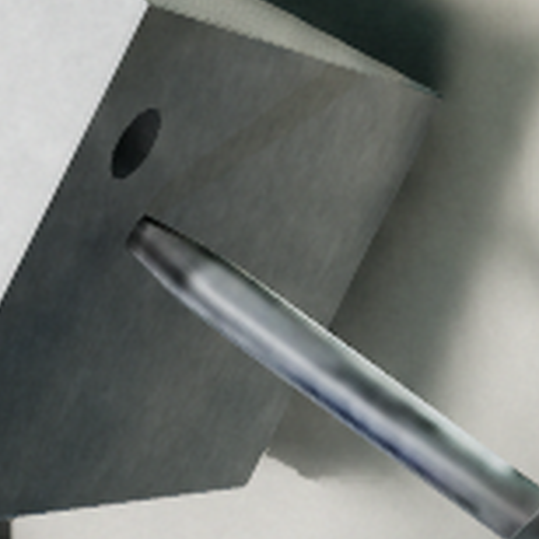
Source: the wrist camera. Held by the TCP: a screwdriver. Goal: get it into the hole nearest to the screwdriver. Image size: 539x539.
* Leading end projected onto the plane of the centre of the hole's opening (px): (124, 224)
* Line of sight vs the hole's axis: 66 degrees

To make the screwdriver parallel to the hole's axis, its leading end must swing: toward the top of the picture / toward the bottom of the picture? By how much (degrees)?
Down, 8 degrees

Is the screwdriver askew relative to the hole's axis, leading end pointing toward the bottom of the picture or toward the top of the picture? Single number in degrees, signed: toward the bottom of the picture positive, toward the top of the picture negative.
-8
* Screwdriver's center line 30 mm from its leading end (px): (424, 454)

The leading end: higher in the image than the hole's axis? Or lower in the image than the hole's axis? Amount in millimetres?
Lower, 6.1 mm

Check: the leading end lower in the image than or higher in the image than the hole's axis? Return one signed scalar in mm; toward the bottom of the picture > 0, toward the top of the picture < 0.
6.1

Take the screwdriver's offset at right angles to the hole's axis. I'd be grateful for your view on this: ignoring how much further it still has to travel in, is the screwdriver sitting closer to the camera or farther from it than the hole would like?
farther

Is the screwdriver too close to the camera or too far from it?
Too far

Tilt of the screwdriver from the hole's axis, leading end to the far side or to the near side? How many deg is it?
Near side, 6 degrees

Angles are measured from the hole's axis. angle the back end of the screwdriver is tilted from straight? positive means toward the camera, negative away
-6°
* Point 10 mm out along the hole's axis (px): (240, 201)
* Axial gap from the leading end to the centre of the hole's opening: 1.1 mm
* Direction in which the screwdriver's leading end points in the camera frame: [-0.79, -0.60, 0.09]
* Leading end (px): (135, 230)
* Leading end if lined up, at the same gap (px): (146, 149)
